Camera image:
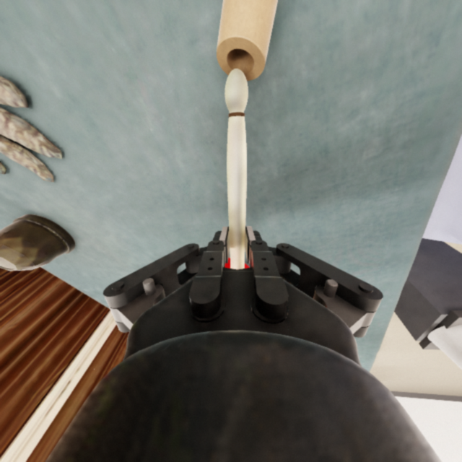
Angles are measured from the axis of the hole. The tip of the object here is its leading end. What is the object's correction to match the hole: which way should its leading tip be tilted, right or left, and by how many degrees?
Right, 13.3 degrees
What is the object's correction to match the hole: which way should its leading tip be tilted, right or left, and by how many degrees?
Right, 13.3 degrees
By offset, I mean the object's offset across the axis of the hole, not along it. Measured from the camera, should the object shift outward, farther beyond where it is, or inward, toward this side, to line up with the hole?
Inward
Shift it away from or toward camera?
Toward
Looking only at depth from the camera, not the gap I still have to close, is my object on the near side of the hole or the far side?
It's on the far side.
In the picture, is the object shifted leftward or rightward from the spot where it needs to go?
It's shifted leftward.
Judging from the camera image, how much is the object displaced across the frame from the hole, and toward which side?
1.8 mm toward the left
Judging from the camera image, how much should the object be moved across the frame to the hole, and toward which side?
1.8 mm toward the right
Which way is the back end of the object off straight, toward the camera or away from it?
Away from the camera, by 15.8°.
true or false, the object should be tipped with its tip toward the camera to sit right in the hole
false
